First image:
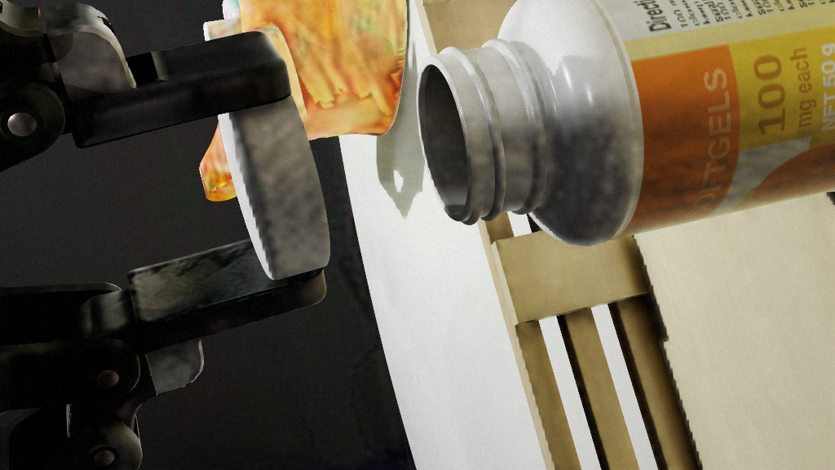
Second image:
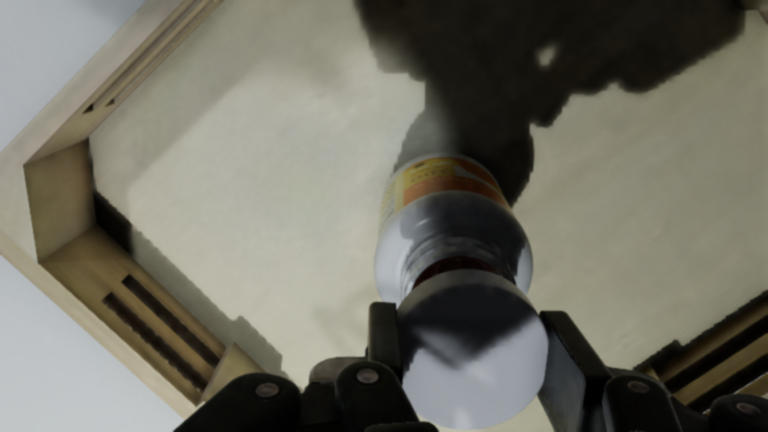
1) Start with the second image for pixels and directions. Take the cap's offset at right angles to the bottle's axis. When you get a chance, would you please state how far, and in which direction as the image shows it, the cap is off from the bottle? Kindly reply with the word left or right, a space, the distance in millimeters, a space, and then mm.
left 1 mm
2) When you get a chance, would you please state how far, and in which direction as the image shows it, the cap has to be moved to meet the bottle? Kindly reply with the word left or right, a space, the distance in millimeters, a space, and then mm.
right 1 mm
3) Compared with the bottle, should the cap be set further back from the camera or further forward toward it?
Further back
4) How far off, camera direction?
4 mm too close to the camera.
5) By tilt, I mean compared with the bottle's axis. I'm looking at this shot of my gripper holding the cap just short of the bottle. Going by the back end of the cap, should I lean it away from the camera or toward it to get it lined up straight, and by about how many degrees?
Away from the camera, 3°
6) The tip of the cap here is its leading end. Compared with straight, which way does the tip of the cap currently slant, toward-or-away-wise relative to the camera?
Away from the camera
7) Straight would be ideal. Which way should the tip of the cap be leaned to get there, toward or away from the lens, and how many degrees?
Toward the lens, 3°
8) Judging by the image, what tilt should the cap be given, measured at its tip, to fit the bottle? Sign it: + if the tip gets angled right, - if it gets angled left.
3°
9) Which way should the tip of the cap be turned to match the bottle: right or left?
Right
